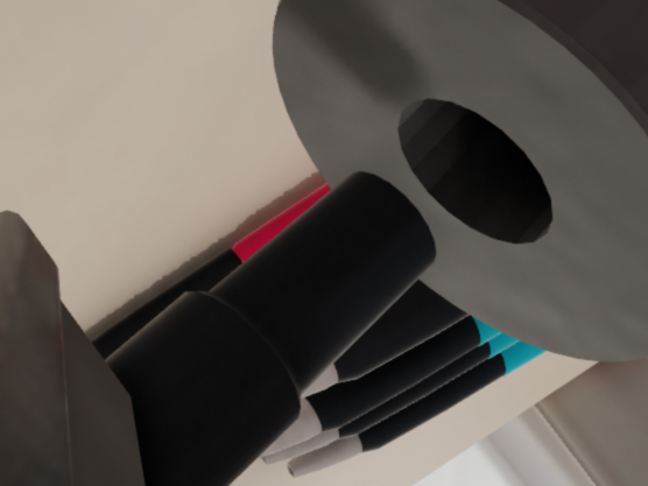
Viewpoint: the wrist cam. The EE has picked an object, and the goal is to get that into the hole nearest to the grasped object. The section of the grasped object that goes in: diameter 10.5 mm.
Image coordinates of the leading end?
[388, 221]
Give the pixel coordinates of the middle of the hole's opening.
[473, 172]
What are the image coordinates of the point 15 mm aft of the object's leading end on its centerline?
[227, 368]
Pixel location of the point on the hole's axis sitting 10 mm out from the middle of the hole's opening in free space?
[384, 271]
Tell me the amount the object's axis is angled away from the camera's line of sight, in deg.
62
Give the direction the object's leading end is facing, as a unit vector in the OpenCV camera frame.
[0.68, -0.60, 0.43]
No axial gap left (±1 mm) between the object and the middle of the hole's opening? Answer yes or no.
No
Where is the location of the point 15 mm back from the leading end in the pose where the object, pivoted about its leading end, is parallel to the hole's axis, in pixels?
[240, 382]
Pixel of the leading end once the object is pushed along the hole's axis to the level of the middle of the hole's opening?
[462, 141]
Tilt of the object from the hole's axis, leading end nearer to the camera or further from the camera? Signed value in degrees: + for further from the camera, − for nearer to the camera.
0
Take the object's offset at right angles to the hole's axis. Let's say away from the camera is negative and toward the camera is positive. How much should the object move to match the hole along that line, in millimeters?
-2 mm
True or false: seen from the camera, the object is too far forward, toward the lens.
True
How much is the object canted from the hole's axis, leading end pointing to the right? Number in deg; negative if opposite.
5
